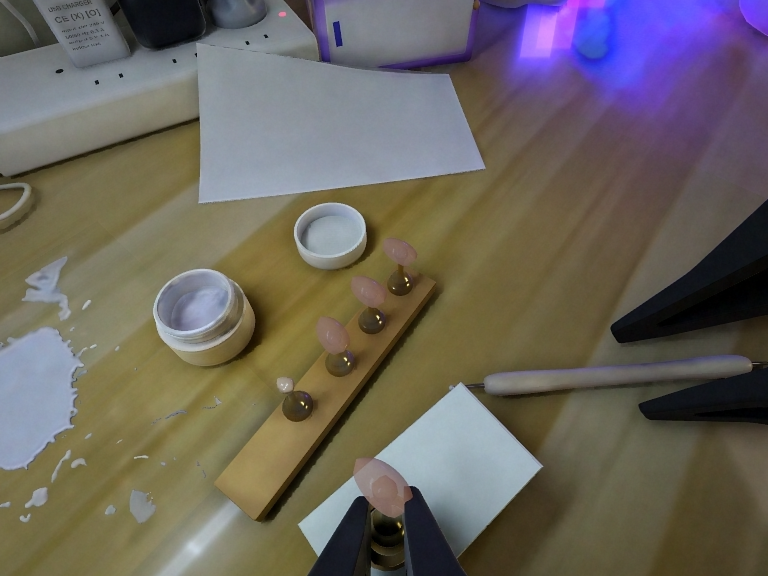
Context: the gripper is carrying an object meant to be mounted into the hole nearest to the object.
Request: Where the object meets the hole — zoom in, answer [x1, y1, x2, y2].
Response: [330, 446, 460, 576]
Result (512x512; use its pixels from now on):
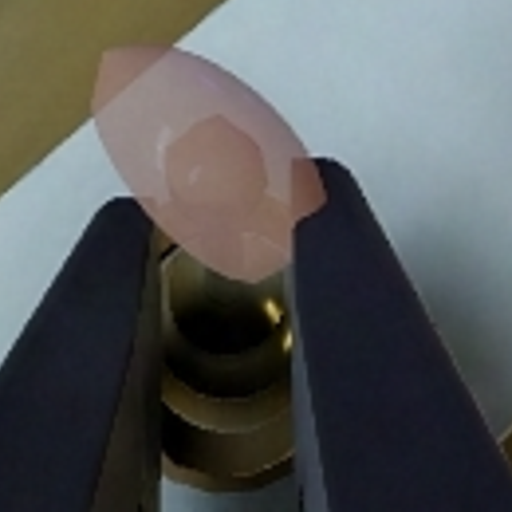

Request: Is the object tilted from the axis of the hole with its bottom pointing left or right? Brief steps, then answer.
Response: Bottom at [230, 334]
20 mm back along its center line: [217, 193]
If it were straight, that would be at [230, 310]
The difference has a component of 12.3 px left
At about 18.54 px/mm, that's 12.3 / 18.54 = 0.7 mm
Its top leans asin(0.7 / 20) = 2° that way, so its bottom points right
=> Right

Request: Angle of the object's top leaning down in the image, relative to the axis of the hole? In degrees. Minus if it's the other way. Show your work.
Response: Bottom at [230, 334]
20 mm back along its center line: [217, 193]
If it were straight, that would be at [230, 310]
The difference has a component of 118.5 px up in the image
At about 20.76 px/mm, that's 118.5 / 20.76 = 5.7 mm
Its top leans asin(5.7 / 20) = 17° that way, so its bottom points down in the image
=> -17

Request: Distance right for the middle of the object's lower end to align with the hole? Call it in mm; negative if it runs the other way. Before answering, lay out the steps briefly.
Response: Bottom at [230, 334], hole at [225, 333]
Gap along the axis ≈ 3.7 mm
Pushed straight in, it lands at [230, 338]
Its miss has a component of 5.5 px right
Scale that way ≈ 15.47 px/mm
Offset = 5.5 / 15.47 = 0.4 mm
=> -0.4

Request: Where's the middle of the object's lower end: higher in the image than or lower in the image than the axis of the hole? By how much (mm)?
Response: Lower, 0.3 mm
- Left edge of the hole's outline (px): [103, 333]
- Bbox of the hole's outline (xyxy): [105, 201, 344, 476]
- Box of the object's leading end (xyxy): [142, 242, 318, 434]
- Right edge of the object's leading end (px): [320, 333]
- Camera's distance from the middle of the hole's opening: 12.6 cm
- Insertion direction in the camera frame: [0.01, 0.54, 0.84]
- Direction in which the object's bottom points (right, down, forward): [0.04, 0.76, 0.65]
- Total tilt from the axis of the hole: 17 degrees
